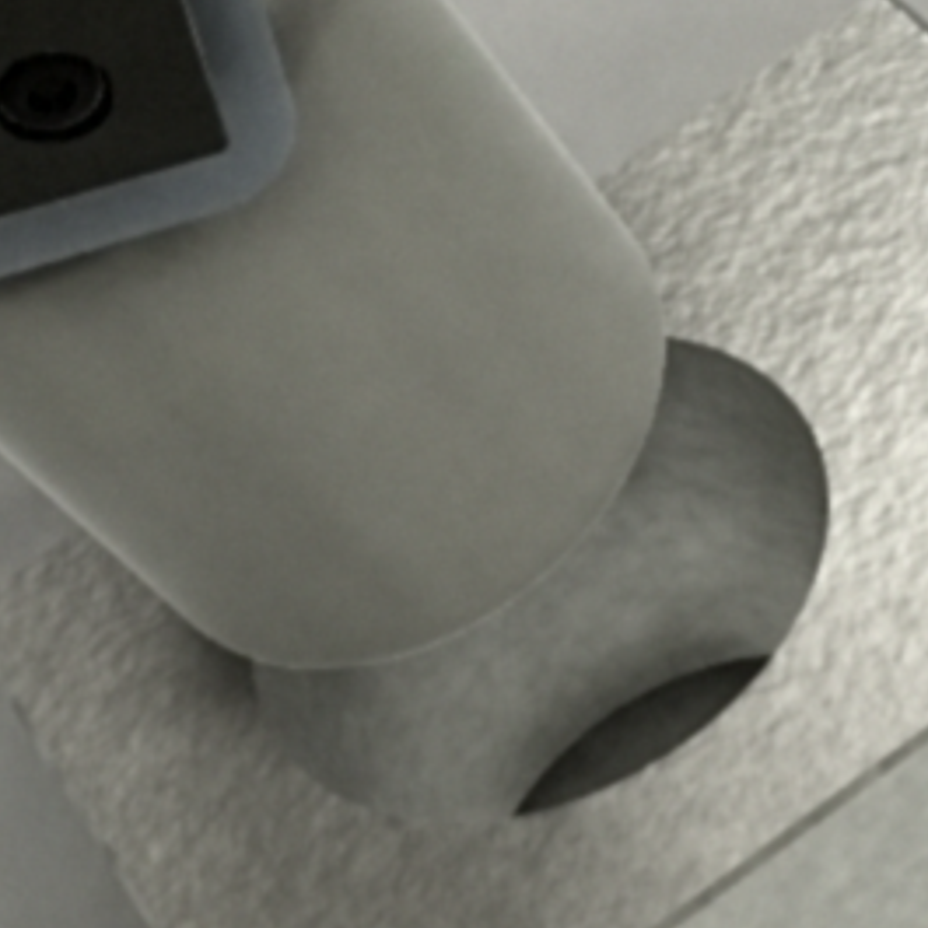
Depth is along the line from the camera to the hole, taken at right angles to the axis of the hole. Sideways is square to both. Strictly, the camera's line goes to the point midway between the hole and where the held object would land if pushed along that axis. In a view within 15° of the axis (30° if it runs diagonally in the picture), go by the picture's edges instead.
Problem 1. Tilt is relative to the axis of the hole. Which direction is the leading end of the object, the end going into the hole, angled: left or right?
right

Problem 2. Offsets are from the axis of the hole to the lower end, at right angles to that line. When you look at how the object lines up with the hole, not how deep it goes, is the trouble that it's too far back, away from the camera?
Yes

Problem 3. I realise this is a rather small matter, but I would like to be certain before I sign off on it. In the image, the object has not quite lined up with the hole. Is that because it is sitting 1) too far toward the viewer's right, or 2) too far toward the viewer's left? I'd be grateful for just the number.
2
